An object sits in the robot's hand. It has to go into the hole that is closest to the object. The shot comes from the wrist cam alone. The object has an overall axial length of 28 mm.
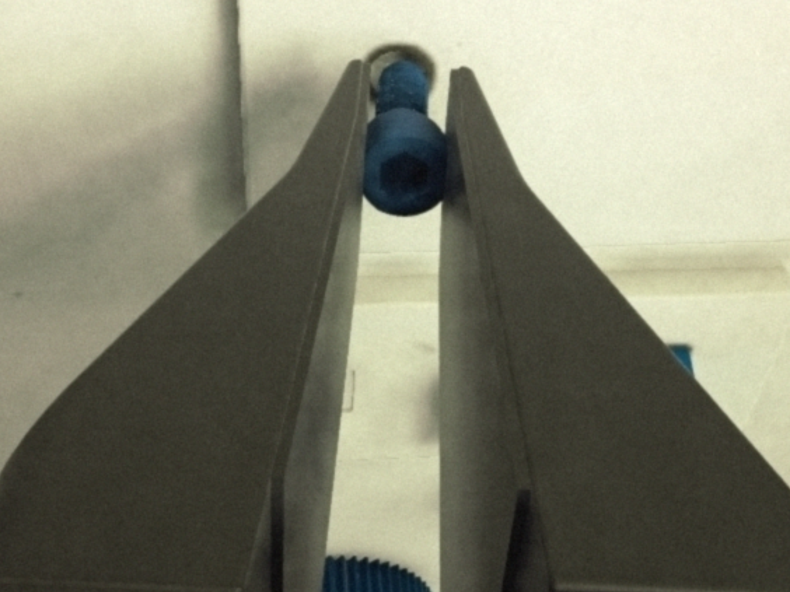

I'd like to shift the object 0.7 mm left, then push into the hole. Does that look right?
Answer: No. Swing the object's tail end 4 degrees right and 11 degrees farther from the camera, pivoting on its leading end. Then make that move, and guide it straight in.
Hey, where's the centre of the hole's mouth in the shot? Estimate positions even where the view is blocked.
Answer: (397, 76)
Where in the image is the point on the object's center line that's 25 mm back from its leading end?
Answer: (403, 167)
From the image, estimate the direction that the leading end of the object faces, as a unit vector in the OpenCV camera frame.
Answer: [-0.02, -0.46, 0.89]
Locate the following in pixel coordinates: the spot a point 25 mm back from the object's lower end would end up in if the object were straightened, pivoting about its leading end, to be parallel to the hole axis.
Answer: (420, 193)
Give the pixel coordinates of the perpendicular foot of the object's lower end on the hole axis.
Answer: (398, 82)
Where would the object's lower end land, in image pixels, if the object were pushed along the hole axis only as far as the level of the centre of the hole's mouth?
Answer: (402, 78)
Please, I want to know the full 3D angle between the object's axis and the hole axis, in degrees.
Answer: 11 degrees
